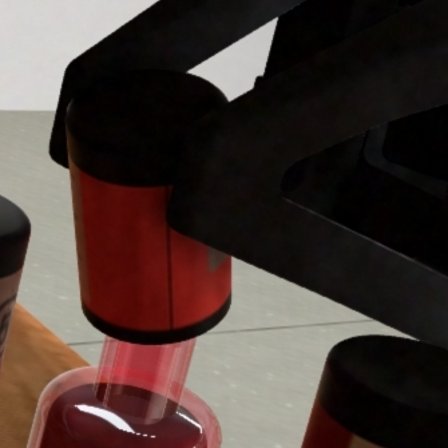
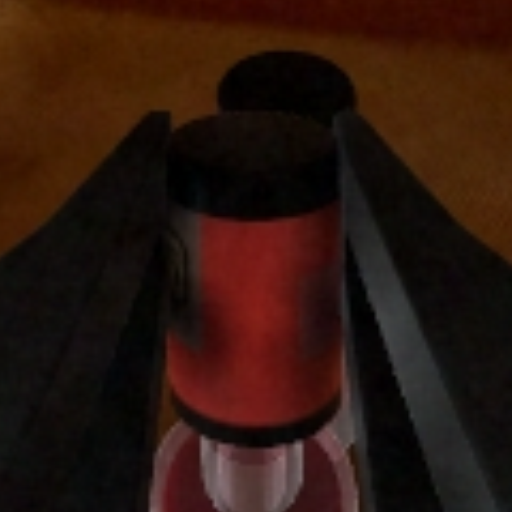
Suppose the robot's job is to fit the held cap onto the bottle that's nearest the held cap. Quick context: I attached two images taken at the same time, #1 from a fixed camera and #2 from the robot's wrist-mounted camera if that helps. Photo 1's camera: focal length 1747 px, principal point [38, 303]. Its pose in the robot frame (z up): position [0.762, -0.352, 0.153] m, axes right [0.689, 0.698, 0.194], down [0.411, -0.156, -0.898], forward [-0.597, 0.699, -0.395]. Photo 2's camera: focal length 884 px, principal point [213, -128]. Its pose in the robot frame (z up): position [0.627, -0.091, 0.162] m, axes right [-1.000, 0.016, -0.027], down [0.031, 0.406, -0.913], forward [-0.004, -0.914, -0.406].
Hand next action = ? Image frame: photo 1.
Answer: Tilt the held cap's tail end 13 degrees right and 16 degrees away from the camera, pivoting on its leading end. Shift the held cap 0.6 mm right. Then slide it straight on.
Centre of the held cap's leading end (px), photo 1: [156, 297]
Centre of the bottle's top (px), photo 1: [153, 327]
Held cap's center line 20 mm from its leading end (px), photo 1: [150, 181]
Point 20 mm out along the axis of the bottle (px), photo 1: [184, 199]
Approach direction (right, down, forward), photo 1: [-0.19, 0.90, 0.39]
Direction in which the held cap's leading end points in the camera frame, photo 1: [0.08, 0.79, 0.60]
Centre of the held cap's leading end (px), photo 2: [255, 386]
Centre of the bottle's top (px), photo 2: [251, 413]
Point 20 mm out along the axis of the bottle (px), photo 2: [249, 299]
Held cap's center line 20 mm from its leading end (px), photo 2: [253, 231]
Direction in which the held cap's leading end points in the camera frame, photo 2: [0.01, 1.00, 0.06]
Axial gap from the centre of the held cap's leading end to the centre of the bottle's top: 4.5 mm
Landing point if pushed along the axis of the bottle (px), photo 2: [255, 410]
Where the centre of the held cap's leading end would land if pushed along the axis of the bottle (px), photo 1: [149, 325]
